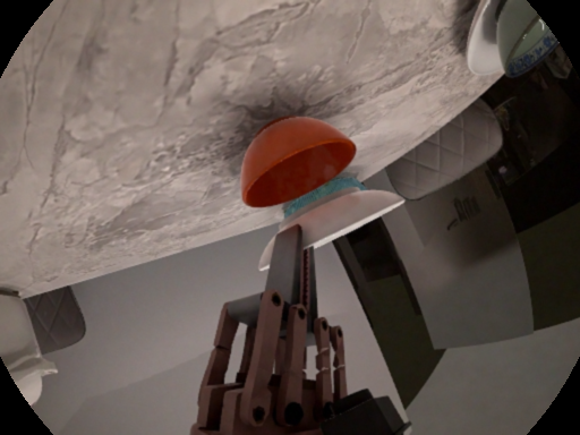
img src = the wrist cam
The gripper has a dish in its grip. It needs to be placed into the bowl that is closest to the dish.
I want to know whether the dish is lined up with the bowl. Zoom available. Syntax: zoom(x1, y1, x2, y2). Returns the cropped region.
zoom(230, 100, 410, 280)
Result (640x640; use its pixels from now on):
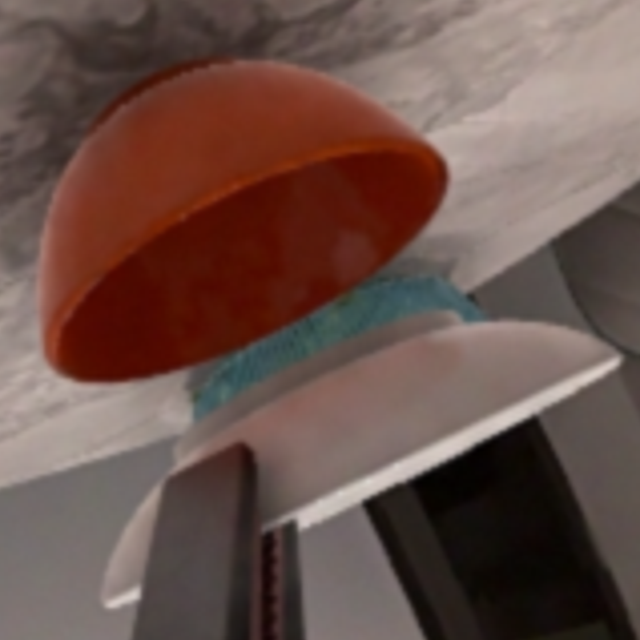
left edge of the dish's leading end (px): [178, 455]
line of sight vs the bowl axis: 72°

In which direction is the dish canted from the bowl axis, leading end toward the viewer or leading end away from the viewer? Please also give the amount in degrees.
0°
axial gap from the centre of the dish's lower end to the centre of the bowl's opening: 28.7 mm

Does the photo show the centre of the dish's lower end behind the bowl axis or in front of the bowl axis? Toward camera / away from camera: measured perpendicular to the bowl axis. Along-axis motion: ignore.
behind
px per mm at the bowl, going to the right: 3.9
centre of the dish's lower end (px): [318, 387]
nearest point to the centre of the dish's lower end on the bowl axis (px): [305, 378]
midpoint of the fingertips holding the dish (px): [228, 497]
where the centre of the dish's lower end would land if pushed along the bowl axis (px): [273, 298]
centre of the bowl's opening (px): [256, 280]
